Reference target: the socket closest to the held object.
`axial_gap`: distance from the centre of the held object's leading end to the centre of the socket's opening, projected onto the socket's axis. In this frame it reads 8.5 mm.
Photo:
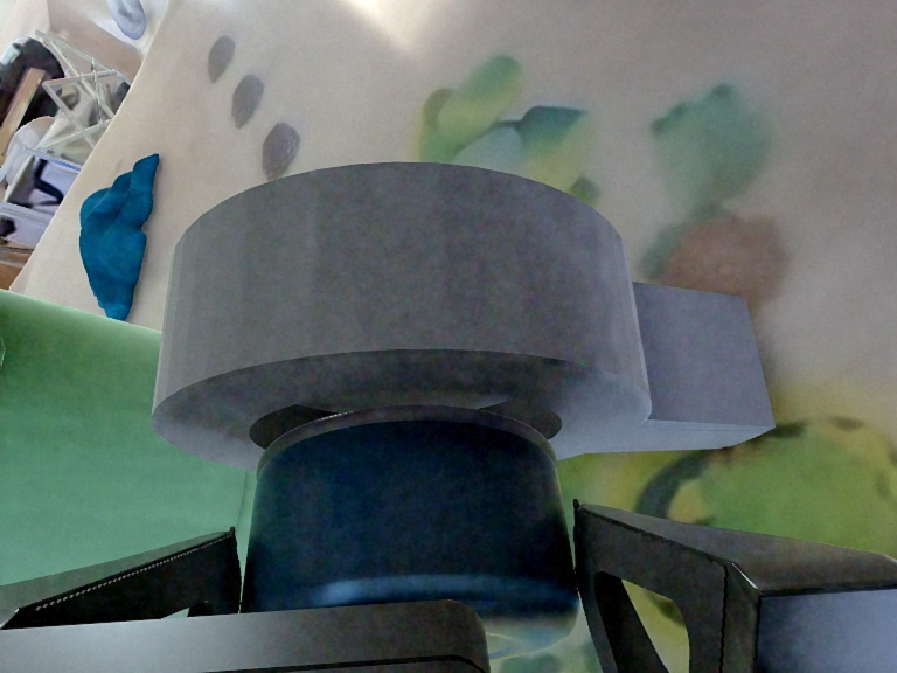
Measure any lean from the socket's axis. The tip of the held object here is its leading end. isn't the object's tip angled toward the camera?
no
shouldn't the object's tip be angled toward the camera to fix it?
yes
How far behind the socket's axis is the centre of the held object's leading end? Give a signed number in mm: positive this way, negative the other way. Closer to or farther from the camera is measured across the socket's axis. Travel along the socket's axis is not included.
-0.7
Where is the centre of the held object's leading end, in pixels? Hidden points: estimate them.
(408, 470)
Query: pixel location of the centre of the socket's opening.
(408, 436)
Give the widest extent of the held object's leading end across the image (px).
298 px
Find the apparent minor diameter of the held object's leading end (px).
115 px
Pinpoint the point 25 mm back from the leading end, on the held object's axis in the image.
(411, 577)
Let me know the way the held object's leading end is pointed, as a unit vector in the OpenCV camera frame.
[-0.05, -0.84, 0.55]
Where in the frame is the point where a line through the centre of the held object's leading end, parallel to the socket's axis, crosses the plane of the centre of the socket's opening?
(408, 435)
